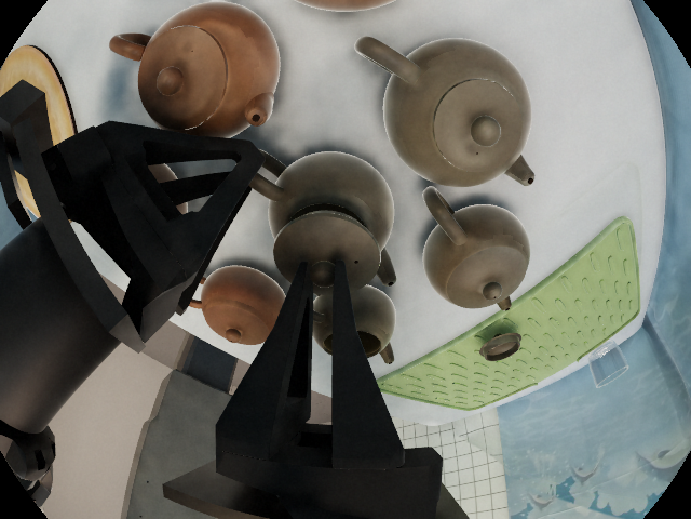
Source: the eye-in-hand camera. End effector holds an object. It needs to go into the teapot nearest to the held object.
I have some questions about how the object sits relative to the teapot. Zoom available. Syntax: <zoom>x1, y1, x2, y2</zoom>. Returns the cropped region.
<zoom>250, 150, 440, 340</zoom>
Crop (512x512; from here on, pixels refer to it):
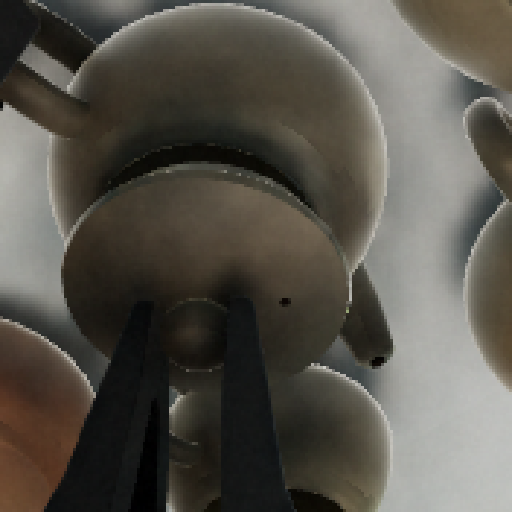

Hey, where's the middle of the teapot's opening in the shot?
(205, 245)

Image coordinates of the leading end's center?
(209, 259)

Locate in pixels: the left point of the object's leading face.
(93, 243)

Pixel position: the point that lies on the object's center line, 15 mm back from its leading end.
(201, 317)

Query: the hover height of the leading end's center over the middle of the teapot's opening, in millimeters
8.9 mm

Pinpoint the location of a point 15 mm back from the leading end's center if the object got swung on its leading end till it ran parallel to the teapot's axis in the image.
(201, 315)

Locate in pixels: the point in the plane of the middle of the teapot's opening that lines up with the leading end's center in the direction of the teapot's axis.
(213, 230)

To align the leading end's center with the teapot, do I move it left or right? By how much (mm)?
left, 1.0 mm

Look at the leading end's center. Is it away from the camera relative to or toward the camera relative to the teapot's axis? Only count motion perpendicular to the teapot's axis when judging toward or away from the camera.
toward

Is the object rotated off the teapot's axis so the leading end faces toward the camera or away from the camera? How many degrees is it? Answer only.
toward, 1.5°
